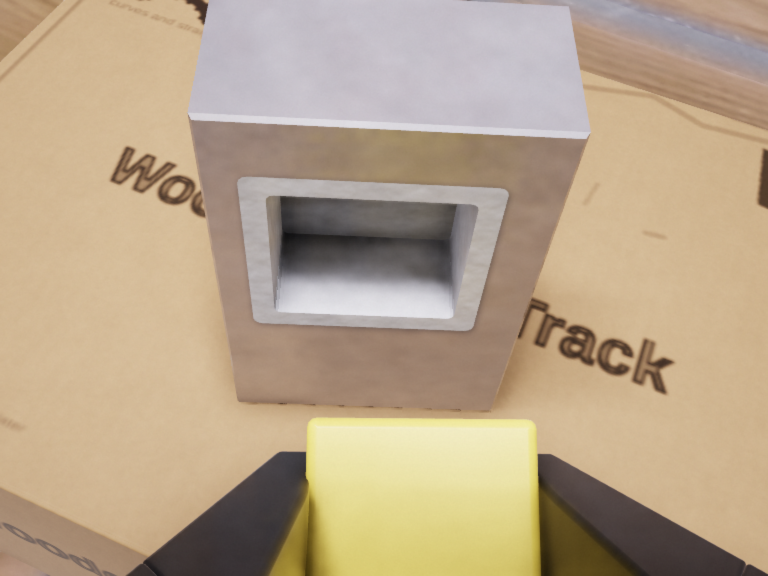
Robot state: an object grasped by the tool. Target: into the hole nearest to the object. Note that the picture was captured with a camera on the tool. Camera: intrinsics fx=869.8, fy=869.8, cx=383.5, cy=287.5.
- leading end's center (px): (415, 425)
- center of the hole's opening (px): (368, 263)
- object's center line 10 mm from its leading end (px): (415, 508)
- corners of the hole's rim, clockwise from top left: (265, 195), (479, 204), (453, 318), (274, 311)
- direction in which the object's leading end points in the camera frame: [0.01, -0.98, 0.22]
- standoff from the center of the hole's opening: 25 mm
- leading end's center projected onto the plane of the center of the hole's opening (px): (413, 264)
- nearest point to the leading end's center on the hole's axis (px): (364, 424)

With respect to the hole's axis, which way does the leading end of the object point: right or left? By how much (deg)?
0°

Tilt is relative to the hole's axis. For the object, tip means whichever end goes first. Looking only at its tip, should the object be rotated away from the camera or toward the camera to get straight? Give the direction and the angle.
Away from the camera, 22°

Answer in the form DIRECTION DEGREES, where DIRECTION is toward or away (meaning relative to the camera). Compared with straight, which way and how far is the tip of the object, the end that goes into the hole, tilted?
toward 22

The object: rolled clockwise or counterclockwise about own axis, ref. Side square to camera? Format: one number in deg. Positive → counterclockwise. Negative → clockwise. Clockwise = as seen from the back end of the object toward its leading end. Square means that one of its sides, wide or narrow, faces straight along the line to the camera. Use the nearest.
-3

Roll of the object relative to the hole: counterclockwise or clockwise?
counterclockwise

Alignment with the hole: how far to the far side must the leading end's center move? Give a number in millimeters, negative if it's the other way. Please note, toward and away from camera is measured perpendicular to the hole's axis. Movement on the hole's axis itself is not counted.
0

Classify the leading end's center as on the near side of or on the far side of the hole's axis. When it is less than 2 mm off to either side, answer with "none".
none

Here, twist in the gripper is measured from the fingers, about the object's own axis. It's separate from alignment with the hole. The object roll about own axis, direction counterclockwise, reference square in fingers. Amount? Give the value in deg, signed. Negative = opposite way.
2
